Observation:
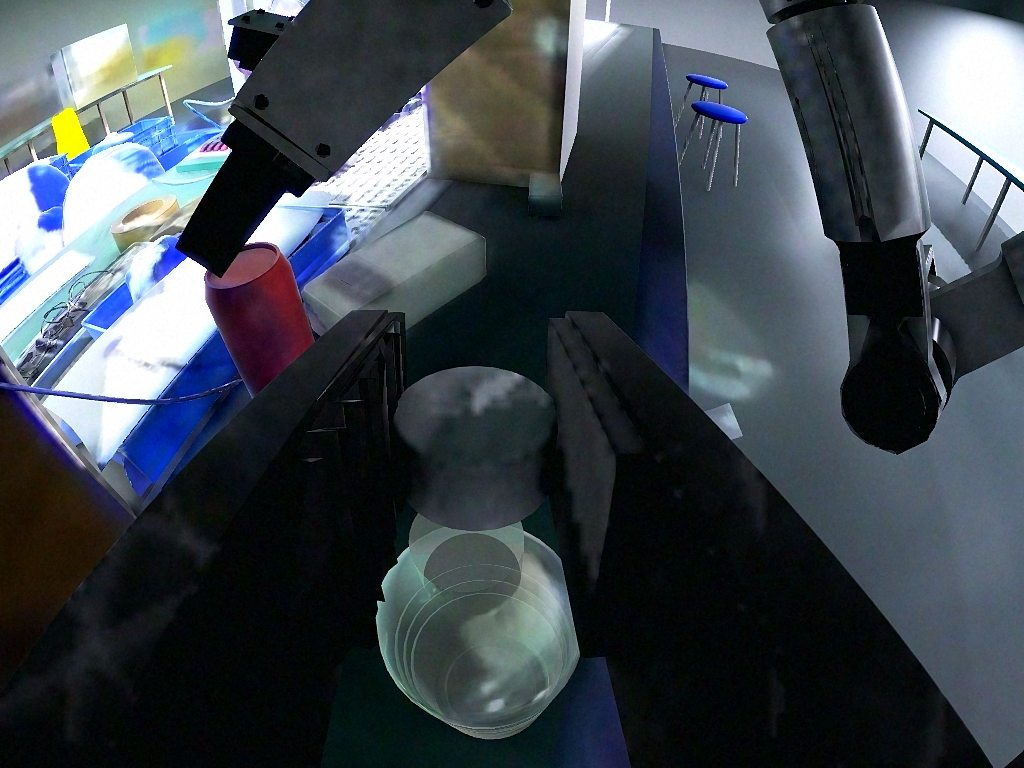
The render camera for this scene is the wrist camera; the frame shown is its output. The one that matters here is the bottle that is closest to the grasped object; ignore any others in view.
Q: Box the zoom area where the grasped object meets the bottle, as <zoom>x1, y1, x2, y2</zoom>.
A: <zoom>290, 330, 600, 640</zoom>
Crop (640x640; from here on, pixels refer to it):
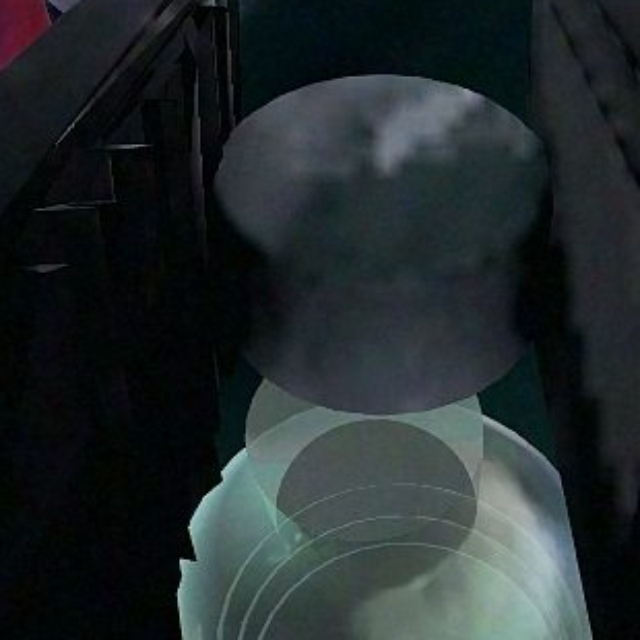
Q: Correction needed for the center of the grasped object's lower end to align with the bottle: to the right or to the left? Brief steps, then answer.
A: Lower end at (383, 301), bottle at (363, 429)
Gap along the axis ≈ 16.8 mm
Pushed straight on, it lands at (391, 397)
Its miss has a component of 31.0 px to the right
Scale that way ≈ 10.83 px/mm
Offset = 31.0 / 10.83 = 2.9 mm
=> left
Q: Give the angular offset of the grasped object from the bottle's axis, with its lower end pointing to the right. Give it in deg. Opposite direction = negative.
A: -3
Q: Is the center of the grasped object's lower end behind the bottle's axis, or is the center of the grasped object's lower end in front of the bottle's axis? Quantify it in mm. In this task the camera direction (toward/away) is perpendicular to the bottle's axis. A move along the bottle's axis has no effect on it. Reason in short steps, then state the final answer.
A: Lower end at (383, 301), bottle at (363, 429)
Gap along the axis ≈ 16.8 mm
Pushed straight on, it lands at (391, 397)
Its miss has a component of 29.1 px away from the viewer
Scale that way ≈ 9.61 px/mm
Offset = 29.1 / 9.61 = 3.0 mm
=> behind, 3.0 mm
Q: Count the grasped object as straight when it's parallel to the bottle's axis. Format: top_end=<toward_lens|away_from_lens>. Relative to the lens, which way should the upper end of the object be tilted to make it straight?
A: top_end=toward_lens
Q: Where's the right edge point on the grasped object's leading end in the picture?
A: (537, 290)
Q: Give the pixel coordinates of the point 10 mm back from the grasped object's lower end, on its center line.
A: (382, 203)
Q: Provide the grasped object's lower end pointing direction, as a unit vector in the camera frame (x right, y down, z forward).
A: [-0.04, 0.83, 0.55]
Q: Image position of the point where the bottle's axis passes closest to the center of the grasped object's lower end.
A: (350, 337)
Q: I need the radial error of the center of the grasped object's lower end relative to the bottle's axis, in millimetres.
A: 4.2 mm
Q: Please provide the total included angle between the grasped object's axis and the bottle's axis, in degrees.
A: 13 degrees
